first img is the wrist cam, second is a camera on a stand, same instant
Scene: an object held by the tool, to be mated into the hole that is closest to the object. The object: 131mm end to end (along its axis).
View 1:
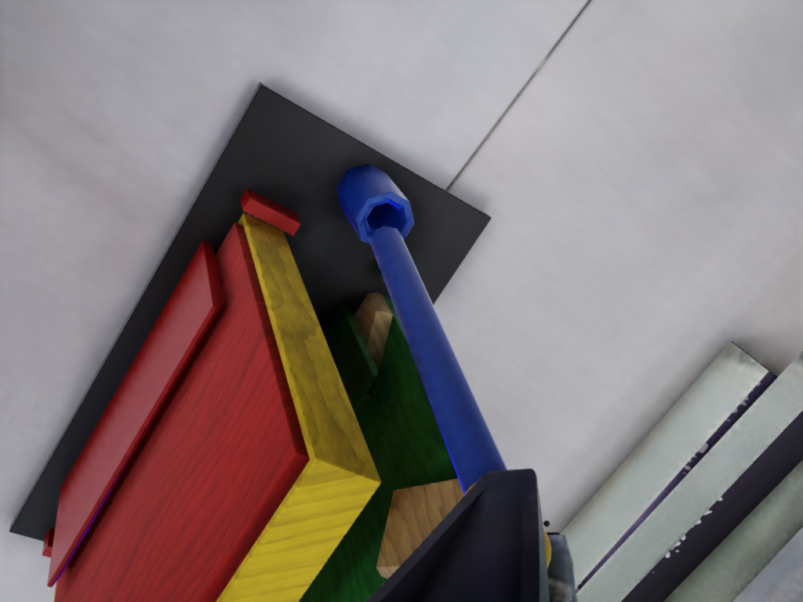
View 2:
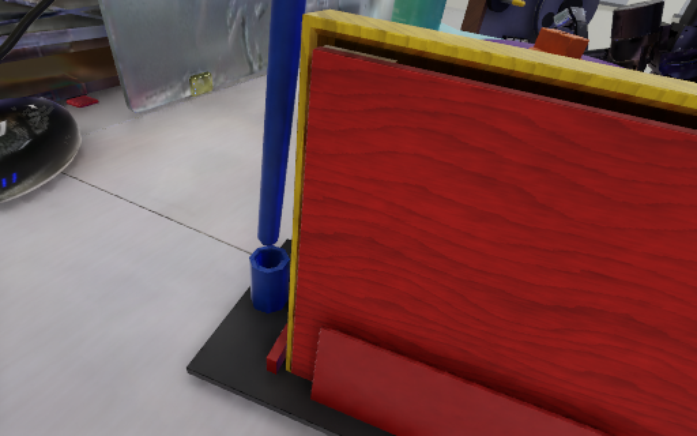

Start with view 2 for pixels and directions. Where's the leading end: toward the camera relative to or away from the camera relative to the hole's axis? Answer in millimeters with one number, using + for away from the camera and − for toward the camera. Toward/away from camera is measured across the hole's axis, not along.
-3.9
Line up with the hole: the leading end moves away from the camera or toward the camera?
away
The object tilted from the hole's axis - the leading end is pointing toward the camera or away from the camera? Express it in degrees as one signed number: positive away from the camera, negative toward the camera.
4
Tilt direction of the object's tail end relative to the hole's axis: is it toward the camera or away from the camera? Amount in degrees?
toward, 4°
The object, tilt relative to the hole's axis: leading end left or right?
left
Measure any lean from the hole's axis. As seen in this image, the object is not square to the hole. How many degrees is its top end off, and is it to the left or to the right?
4 degrees, to the right
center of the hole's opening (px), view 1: [385, 221]
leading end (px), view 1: [384, 236]
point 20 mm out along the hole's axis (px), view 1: [402, 245]
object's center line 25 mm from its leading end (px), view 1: [401, 276]
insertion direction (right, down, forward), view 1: [-0.26, -0.43, 0.86]
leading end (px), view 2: [268, 240]
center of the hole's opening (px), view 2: [269, 258]
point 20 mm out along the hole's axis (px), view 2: [269, 225]
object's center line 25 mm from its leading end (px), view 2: [271, 197]
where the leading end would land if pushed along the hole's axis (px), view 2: [268, 263]
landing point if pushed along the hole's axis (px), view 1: [373, 219]
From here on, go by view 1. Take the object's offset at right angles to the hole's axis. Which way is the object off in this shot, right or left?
It's off to the left.
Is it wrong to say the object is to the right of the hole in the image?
Yes
